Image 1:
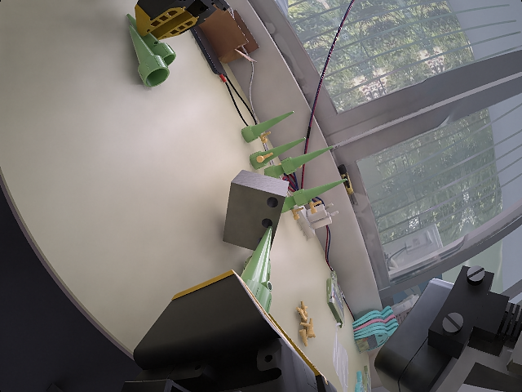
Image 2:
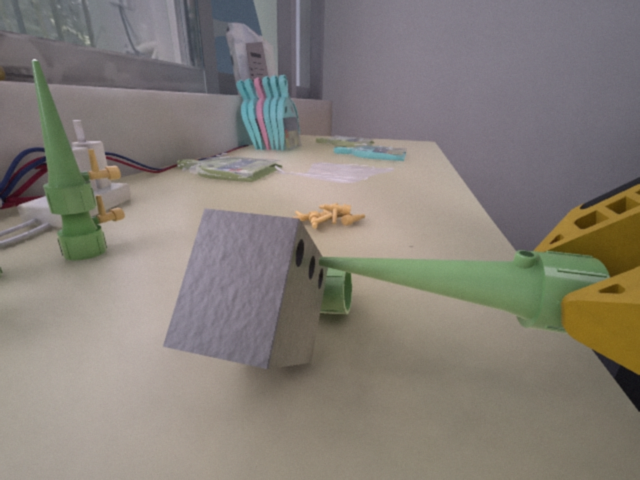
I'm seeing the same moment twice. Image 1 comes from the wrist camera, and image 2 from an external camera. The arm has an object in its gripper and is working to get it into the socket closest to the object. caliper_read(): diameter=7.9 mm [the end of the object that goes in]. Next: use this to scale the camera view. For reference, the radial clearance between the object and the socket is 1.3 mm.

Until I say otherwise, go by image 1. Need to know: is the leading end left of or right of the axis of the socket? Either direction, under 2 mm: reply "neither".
right
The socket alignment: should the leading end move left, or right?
left
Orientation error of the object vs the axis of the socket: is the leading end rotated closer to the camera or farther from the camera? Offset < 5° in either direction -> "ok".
ok
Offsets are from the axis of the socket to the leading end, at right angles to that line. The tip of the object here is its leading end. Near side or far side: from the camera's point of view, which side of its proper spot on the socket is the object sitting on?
Far side
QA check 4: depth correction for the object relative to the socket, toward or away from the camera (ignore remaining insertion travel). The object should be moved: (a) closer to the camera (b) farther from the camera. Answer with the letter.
a
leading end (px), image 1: (270, 227)
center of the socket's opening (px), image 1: (267, 223)
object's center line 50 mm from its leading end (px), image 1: (259, 261)
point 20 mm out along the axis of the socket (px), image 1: (263, 234)
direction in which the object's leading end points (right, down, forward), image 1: [0.20, -0.40, 0.89]
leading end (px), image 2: (317, 260)
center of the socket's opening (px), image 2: (311, 267)
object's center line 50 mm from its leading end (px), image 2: (436, 276)
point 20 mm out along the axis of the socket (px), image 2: (357, 274)
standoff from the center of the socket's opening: 1 mm
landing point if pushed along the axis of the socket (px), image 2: (314, 260)
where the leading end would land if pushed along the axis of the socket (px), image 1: (270, 226)
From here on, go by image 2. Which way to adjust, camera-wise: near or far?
Near.
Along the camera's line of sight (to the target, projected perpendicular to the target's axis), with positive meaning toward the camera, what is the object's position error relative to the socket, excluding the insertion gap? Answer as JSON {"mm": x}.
{"mm": -3}
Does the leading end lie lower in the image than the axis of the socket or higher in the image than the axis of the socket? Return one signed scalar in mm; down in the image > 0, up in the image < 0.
-3
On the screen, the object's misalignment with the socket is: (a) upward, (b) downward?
(a) upward
